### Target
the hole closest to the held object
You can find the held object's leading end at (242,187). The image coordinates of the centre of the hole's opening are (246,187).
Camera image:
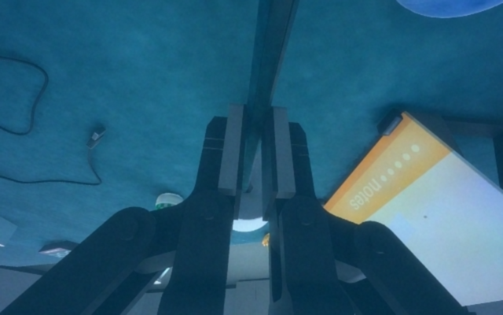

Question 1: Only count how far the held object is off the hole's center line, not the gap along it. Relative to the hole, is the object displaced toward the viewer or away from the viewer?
Toward the viewer

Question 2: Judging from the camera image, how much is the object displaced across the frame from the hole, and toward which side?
2.5 mm toward the left

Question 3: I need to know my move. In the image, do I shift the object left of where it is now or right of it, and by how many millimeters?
Right of it, 2.5 mm

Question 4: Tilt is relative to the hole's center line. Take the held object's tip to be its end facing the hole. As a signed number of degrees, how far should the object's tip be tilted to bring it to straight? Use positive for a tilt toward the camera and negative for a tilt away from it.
+13°

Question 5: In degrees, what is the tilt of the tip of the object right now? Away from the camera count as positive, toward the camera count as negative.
+13°

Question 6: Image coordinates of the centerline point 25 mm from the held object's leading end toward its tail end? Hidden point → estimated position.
(244,177)

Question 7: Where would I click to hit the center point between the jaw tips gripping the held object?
(255,135)

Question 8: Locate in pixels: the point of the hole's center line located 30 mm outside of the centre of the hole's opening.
(249,165)

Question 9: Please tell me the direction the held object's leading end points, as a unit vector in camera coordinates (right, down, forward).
[-0.08, 0.37, 0.92]

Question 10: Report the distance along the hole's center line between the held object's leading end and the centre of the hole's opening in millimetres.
2.2 mm

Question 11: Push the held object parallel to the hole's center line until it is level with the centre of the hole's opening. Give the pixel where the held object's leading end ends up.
(242,188)

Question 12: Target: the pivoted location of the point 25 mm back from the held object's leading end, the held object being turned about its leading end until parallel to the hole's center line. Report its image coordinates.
(245,169)
